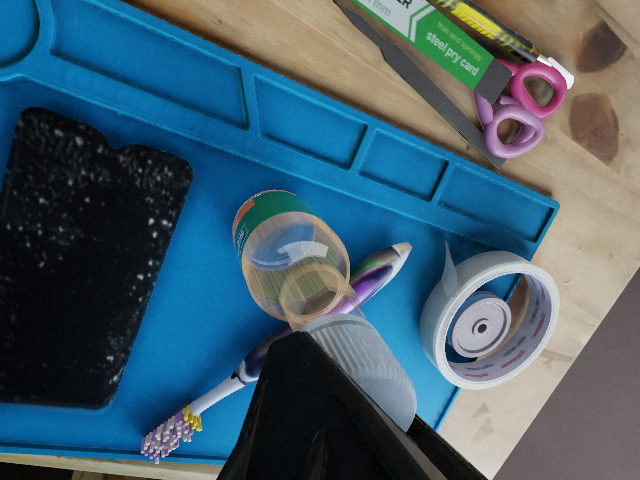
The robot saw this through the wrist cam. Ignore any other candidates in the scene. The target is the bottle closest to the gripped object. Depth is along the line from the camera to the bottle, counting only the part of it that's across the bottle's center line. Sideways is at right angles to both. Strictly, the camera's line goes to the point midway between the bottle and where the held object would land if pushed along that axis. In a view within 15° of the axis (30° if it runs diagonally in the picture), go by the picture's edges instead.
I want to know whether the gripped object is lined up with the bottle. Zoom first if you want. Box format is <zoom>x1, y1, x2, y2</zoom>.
<zoom>170, 220, 390, 440</zoom>
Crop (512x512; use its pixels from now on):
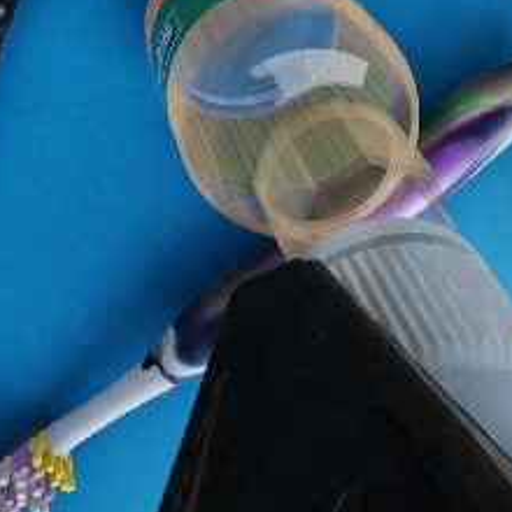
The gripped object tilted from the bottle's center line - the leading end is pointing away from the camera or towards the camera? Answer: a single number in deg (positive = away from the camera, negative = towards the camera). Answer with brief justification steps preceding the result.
Leading end at (370, 326)
10 mm back along its center line: (399, 384)
If it were straight, that would be at (397, 380)
The difference has a component of 4.4 px away from the camera
At about 6.6 px/mm, that's 4.4 / 6.6 = 0.7 mm
Its tail end leans asin(0.7 / 10) = 4° that way, so its leading end points towards the camera
Final answer: -4
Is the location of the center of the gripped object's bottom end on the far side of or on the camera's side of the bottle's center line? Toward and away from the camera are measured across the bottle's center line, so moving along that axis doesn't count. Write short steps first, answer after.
Leading end at (370, 326), bottle at (370, 237)
Gap along the axis ≈ 22.4 mm
Pushed straight on, it lands at (320, 231)
Its miss has a component of 29.9 px towards the camera
Scale that way ≈ 5.69 px/mm
Offset = 29.9 / 5.69 = 5.3 mm
Final answer: Camera's side
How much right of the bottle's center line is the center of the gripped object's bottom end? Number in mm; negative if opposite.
-5.8
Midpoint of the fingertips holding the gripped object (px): (426, 321)
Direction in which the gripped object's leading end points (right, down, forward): [-0.31, -0.41, 0.86]
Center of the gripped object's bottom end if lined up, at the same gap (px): (427, 331)
